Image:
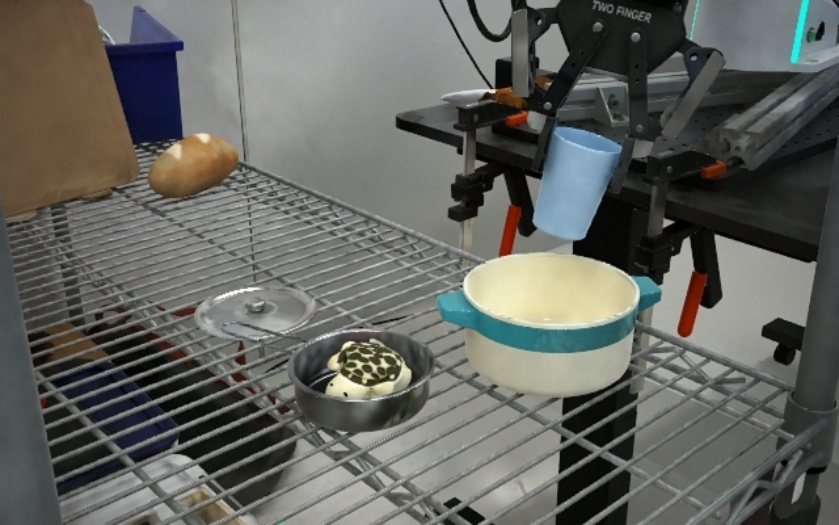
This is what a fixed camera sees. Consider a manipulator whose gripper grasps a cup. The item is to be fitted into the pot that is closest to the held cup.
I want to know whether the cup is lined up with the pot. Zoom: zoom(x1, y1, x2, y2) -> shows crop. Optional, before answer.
zoom(430, 80, 720, 370)
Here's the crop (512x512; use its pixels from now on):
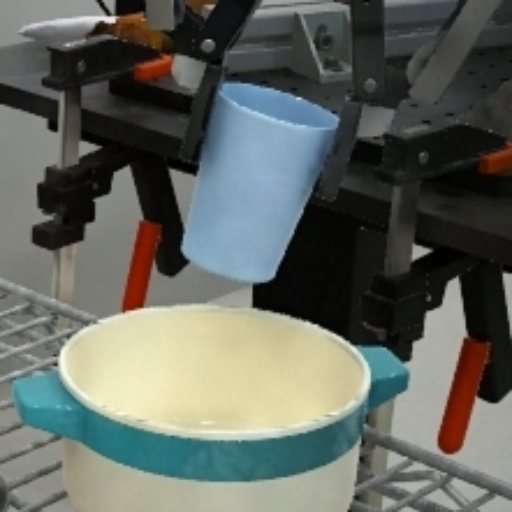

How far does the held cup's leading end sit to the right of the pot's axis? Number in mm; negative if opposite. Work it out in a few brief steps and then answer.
Leading end at [226, 263], pot at [213, 363]
Gap along the axis ≈ 40.6 mm
Pushed straight in, it lands at [221, 357]
Its miss has a component of 7.5 px right
Scale that way ≈ 2.51 px/mm
Offset = 7.5 / 2.51 = 3.0 mm
So: 3.0

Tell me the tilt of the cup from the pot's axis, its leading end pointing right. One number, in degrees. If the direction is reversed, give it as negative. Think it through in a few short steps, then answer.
Leading end at [226, 263]
50 mm back along its center line: [265, 145]
If it were straight, that would be at [234, 142]
The difference has a component of 32.1 px right
At about 2.64 px/mm, that's 32.1 / 2.64 = 12.2 mm
Its tail end leans asin(12.2 / 50) = 14° that way, so its leading end points left
So: -14
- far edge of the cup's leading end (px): [227, 248]
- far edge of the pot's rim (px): [216, 306]
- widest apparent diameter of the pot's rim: 299 px
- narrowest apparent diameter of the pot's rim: 124 px
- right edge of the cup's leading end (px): [273, 277]
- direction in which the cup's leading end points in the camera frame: [-0.24, 0.89, 0.38]
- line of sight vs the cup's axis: 72°
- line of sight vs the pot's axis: 66°
